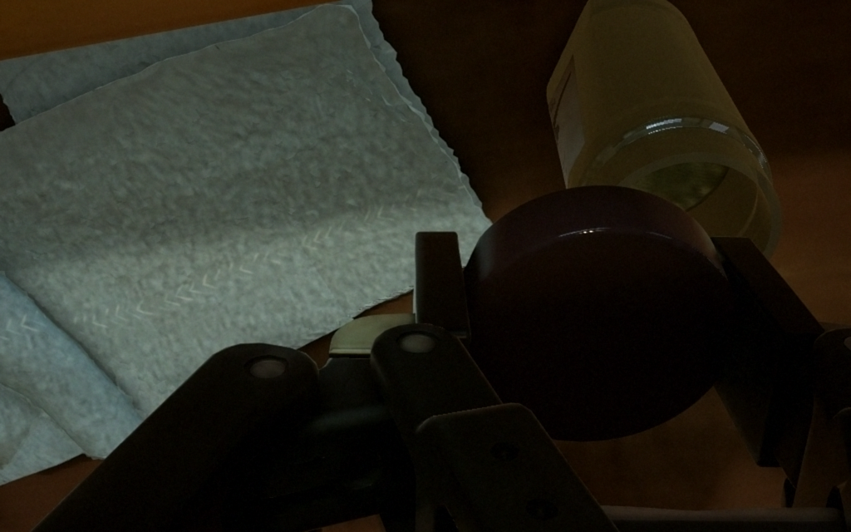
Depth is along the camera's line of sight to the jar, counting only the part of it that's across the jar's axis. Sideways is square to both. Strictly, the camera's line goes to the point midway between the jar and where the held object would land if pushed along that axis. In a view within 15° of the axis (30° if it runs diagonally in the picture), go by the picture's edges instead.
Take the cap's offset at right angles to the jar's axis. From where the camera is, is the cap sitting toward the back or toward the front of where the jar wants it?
front
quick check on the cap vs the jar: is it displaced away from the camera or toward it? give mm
toward the camera, 19 mm
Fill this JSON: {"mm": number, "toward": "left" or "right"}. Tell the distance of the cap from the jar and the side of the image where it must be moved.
{"mm": 20, "toward": "right"}
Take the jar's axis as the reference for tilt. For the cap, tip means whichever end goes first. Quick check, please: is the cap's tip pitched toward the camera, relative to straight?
Yes
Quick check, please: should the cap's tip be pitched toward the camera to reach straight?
No
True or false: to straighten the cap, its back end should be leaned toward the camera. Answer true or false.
true
